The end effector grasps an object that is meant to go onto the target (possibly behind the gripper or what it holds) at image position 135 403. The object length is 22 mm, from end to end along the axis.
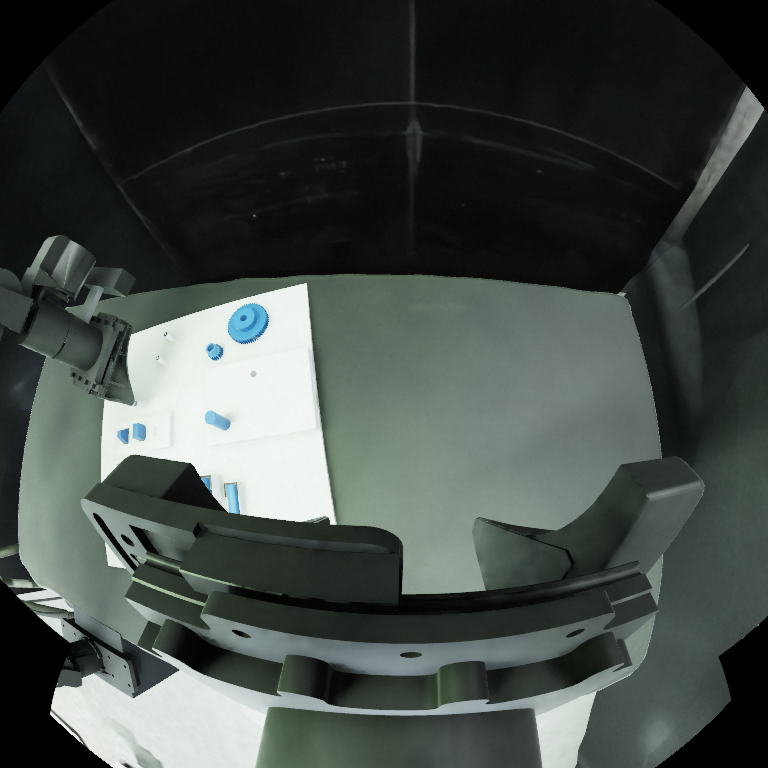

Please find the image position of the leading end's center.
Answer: (131, 401)
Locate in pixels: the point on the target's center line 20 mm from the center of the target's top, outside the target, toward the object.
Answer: (126, 399)
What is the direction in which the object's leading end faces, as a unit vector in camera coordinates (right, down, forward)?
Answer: [-0.01, 0.50, 0.87]
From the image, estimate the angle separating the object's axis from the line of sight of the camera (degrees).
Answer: 50
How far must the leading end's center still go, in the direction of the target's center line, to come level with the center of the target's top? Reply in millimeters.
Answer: 6 mm
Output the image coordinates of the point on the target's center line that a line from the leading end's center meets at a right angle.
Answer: (132, 402)
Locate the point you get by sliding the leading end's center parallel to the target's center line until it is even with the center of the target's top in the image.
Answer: (134, 403)
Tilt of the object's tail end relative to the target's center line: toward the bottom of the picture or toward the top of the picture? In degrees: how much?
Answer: Can't tell exactly from this view: somewhere between 19° up and 15° down. A closer look or another angle would help.
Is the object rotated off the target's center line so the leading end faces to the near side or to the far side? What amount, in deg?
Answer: Hard to tell from this view: probably between 27° to the near side and 7° to the far side. I'd look again from closer, or from another side.
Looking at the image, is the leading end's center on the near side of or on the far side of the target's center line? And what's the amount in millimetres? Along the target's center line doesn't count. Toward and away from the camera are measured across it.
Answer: Can't tell exactly from this view: somewhere between 1 mm to the near side and 9 mm to the far side. A closer look or another angle would help.
